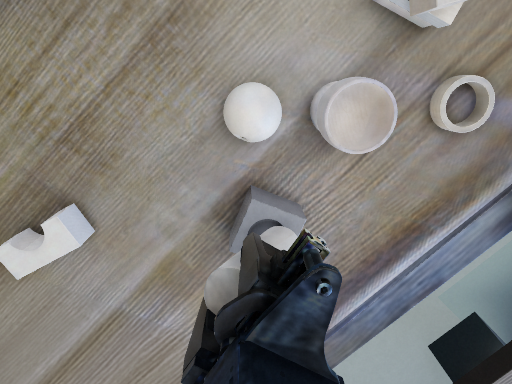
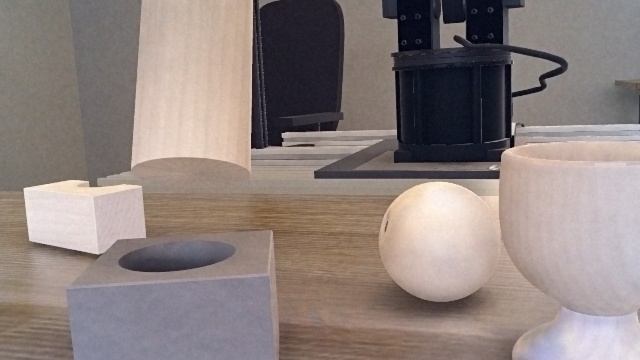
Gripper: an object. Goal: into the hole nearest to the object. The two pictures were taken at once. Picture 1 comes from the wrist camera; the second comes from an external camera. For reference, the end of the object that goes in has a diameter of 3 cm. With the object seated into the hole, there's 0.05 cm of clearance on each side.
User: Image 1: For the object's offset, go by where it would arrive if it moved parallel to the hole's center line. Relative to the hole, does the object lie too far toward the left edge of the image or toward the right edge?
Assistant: It lies too far toward the right edge.
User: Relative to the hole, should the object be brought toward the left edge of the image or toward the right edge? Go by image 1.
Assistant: It should be brought toward the left edge.
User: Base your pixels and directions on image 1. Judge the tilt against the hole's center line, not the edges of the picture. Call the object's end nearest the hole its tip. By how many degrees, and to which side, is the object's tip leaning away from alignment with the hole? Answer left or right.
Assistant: 17 degrees, right
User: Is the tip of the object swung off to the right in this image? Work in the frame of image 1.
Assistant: Yes.
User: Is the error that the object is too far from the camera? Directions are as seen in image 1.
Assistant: No
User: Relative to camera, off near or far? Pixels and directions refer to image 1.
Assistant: Near
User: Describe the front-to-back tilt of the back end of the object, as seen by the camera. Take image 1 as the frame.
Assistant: Leaning toward the camera
